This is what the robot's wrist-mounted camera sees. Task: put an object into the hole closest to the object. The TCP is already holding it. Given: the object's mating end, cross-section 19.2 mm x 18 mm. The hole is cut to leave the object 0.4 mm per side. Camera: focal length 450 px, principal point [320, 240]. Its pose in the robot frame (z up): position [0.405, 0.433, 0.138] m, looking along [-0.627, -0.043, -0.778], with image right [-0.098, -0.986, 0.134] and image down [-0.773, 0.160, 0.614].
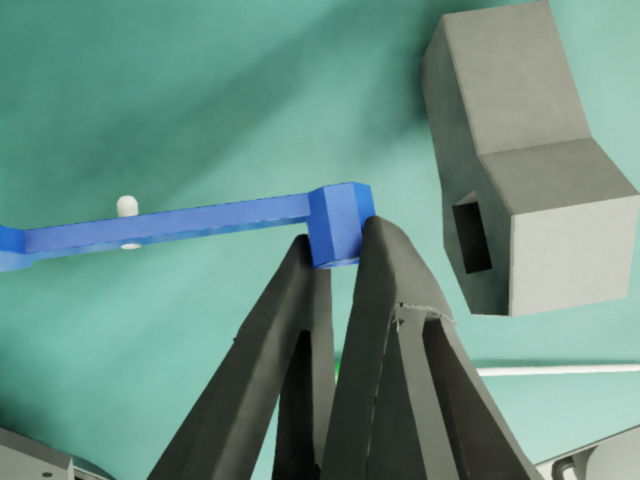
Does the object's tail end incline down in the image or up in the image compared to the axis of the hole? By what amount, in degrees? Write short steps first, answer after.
Leading end at [374, 222]
50 mm back along its center line: [187, 251]
If it were straight, that would be at [188, 252]
The difference has a component of 1.4 px up in the image
At about 3.81 px/mm, that's 1.4 / 3.81 = 0.4 mm
Its tail end leans asin(0.4 / 50) = 0° that way
Answer: 0°

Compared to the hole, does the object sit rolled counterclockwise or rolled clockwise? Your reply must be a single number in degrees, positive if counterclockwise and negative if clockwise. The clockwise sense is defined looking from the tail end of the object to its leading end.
1

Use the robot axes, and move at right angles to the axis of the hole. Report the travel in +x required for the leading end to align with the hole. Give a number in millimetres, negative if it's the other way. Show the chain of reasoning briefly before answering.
Move down in the image ≈ 7.4 mm, along [-0.77, 0.00, 0.64]
Move away from the camera ≈ -1.9 mm, along [-0.64, 0.00, -0.77]
x: 7.4 × -0.77 + -1.9 × -0.64 = -4.5 mm
Answer: -4.5

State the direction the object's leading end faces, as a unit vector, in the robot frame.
[-0.01, -1.00, -0.01]

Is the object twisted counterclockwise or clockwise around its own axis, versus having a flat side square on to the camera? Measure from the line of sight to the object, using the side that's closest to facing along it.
Counterclockwise

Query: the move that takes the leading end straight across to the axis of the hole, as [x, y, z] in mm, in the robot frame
[-4.5, 0.0, 6.2]

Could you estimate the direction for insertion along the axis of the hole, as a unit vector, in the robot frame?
[0.00, -1.00, 0.00]

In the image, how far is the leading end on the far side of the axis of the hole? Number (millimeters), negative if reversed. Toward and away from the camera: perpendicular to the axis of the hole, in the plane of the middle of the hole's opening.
1.9

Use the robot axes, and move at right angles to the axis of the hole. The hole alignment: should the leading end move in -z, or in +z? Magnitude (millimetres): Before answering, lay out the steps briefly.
Move down in the image ≈ 7.4 mm, along [-0.77, 0.00, 0.64]
Move away from the camera ≈ -1.9 mm, along [-0.64, 0.00, -0.77]
z: 7.4 × 0.64 + -1.9 × -0.77 = 6.2 mm
Answer: +z, 6.2 mm
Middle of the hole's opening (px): [470, 234]
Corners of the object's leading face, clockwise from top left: [370, 182], [384, 255], [377, 259], [365, 193]
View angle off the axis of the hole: 69°
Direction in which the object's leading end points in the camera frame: [0.99, -0.15, 0.06]
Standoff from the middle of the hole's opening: 24.5 mm
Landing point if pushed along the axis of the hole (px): [463, 208]
